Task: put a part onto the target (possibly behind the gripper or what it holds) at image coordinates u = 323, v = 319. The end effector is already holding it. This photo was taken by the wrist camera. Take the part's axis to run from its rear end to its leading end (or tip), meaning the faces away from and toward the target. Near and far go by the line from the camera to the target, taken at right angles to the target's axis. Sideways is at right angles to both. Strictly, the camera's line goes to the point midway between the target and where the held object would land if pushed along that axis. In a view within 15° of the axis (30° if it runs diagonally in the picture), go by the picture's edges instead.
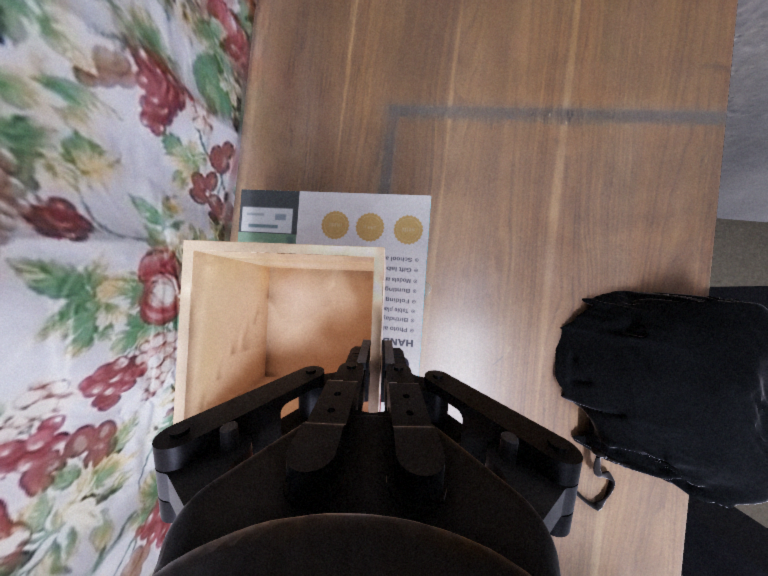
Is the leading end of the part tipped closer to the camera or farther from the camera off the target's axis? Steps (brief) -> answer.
Leading end at (322, 328)
50 mm back along its center line: (303, 338)
If it were straight, that would be at (298, 339)
The difference has a component of 5.0 px closer to the camera
At about 1.33 px/mm, that's 5.0 / 1.33 = 3.8 mm
Its rear end leans asin(3.8 / 50) = 4° that way, so its leading end points farther from the camera
Answer: farther

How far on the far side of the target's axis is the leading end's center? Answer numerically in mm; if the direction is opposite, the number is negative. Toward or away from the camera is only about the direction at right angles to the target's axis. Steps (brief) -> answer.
Leading end at (322, 328), target at (323, 319)
Gap along the axis ≈ 37.0 mm
Pushed straight on, it lands at (334, 323)
Its miss has a component of 8.9 px closer to the camera
Scale that way ≈ 0.89 px/mm
Offset = 8.9 / 0.89 = 10.0 mm
Answer: -10.0

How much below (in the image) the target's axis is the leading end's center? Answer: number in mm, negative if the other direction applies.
8.4

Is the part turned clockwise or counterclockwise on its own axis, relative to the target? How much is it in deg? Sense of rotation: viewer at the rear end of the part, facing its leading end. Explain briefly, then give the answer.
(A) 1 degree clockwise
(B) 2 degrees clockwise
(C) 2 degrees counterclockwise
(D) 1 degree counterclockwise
Across its leading end, its midline runs from (319, 394) to (325, 263)
Matched to the target, that would run from (317, 393) to (327, 263)
So it's rolled about 2° counterclockwise
Answer: C

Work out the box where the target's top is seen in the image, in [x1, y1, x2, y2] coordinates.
[222, 188, 431, 461]

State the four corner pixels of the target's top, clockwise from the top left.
(241, 188), (431, 194), (413, 461), (222, 435)

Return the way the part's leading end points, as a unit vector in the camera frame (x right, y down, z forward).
[0.01, 0.02, 1.00]
